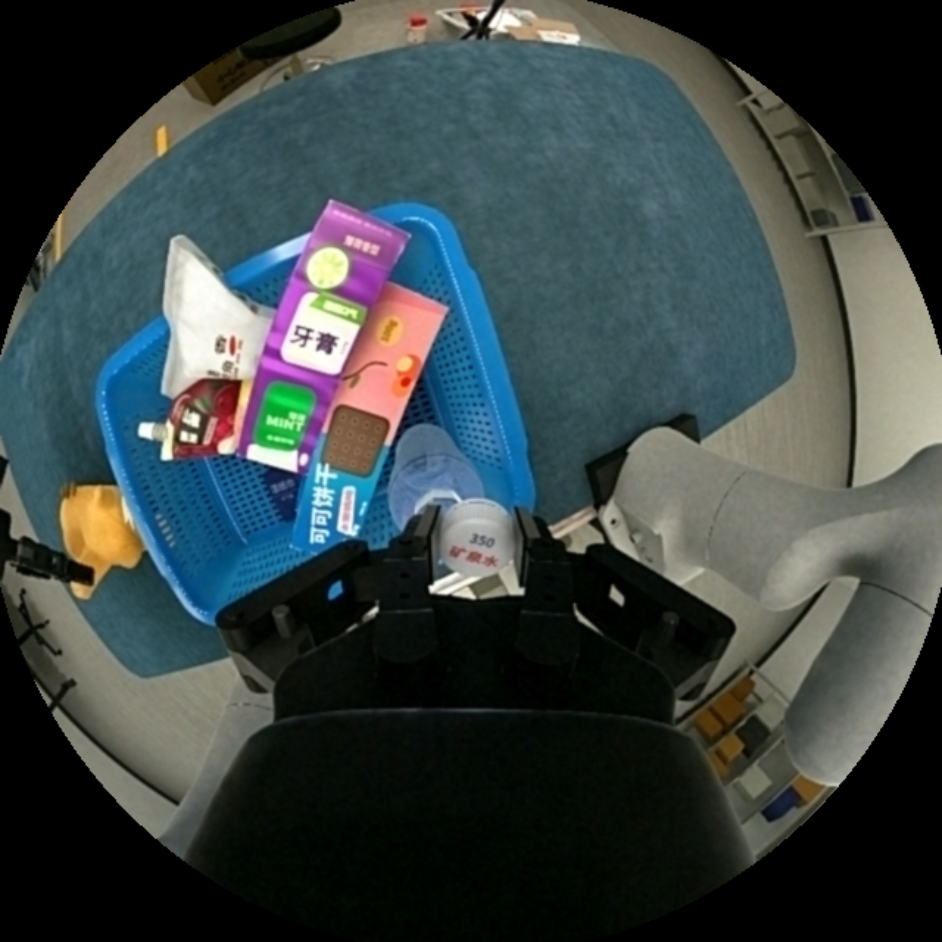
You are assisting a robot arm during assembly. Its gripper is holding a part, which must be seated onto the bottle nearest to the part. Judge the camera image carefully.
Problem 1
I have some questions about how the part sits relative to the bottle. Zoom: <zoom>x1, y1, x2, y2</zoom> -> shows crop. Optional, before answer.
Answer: <zoom>360, 440, 560, 640</zoom>
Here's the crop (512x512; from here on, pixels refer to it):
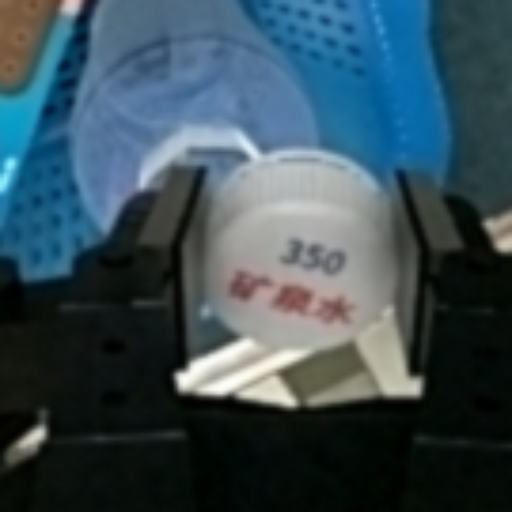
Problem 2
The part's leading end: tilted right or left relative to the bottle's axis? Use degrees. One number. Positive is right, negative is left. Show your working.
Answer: Leading end at (299, 226)
10 mm back along its center line: (299, 260)
If it were straight, that would be at (311, 250)
The difference has a component of 14.4 px left
At about 5.9 px/mm, that's 14.4 / 5.9 = 2.4 mm
Its back end leans asin(2.4 / 10) = 14° that way, so its leading end points right
So: +14
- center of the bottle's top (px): (211, 211)
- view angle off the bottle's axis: 24°
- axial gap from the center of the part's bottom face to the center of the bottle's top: 11.4 mm
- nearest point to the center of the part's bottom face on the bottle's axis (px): (218, 236)
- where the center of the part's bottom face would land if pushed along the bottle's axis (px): (288, 201)
